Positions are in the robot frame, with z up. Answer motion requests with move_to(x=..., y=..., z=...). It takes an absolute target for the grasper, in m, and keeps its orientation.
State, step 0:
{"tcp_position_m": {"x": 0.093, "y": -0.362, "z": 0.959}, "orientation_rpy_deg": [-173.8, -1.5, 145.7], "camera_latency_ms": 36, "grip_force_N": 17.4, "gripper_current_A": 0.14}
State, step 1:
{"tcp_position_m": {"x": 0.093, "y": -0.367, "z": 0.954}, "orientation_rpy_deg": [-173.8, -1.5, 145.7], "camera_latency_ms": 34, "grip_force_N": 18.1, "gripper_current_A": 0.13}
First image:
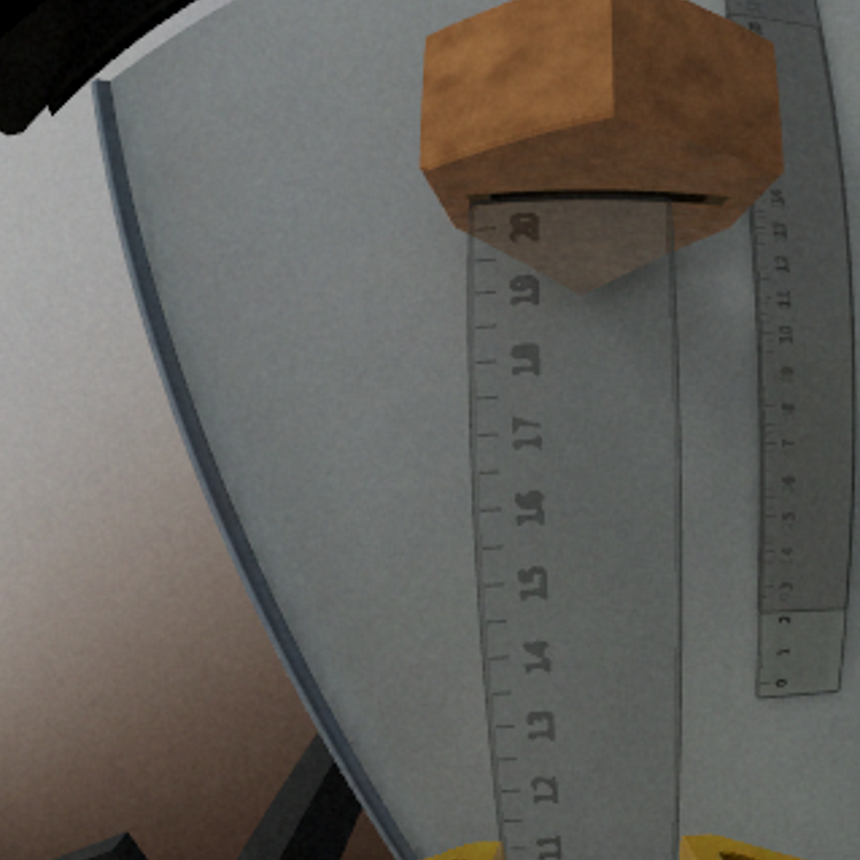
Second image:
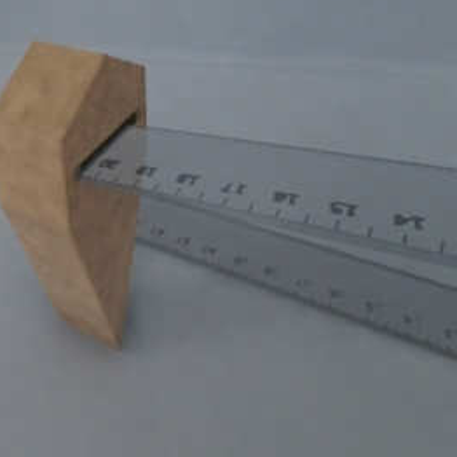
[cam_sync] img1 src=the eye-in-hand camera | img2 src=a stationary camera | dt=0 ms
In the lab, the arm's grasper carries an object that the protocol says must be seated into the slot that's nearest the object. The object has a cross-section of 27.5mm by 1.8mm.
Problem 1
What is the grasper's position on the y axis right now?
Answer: -0.367 m
